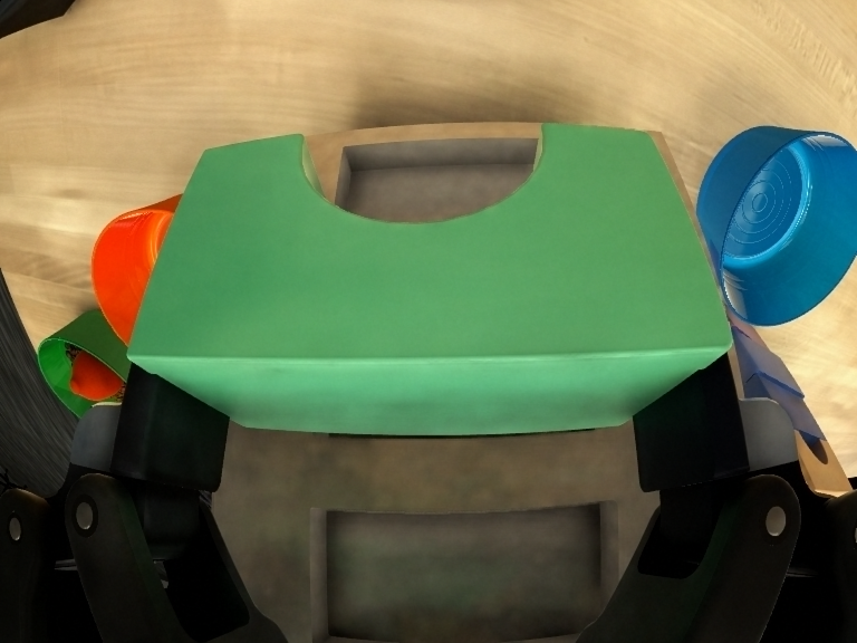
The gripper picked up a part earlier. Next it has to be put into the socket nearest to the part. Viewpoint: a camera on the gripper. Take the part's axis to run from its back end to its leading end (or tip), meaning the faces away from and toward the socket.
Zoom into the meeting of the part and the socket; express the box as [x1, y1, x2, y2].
[150, 80, 680, 610]
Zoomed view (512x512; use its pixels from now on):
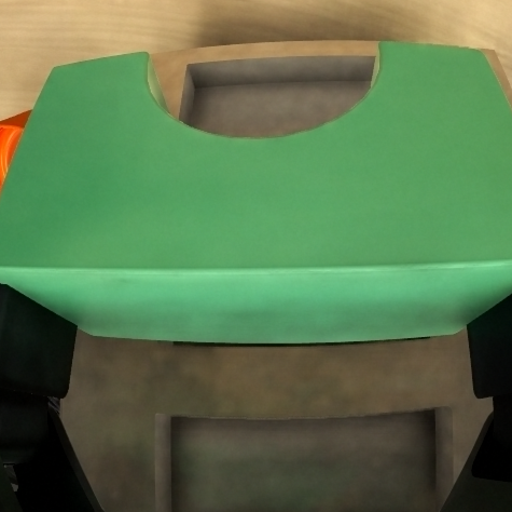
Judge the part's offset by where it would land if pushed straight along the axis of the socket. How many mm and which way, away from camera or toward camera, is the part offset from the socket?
3 mm toward the camera.
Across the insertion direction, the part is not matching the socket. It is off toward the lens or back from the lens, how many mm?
Toward the lens, 3 mm.
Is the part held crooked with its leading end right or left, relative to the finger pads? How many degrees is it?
Right, 1 degree
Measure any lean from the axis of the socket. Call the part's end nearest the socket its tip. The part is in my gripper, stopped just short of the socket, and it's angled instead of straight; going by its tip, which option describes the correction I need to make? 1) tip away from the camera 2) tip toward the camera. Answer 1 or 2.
1
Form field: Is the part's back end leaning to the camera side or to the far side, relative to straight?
The back end leans 5° to the far side.
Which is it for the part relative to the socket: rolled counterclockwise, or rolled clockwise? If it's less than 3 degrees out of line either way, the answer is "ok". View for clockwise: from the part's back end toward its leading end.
ok
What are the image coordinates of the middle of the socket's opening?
[301, 269]
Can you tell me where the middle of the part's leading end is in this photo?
[271, 251]
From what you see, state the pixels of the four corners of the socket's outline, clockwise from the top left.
[167, 206], [428, 197], [447, 337], [157, 345]
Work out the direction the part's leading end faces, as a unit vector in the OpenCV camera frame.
[0.06, 0.45, 0.89]
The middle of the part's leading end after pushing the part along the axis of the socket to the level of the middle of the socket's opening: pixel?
[277, 281]
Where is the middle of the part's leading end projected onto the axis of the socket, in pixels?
[301, 236]
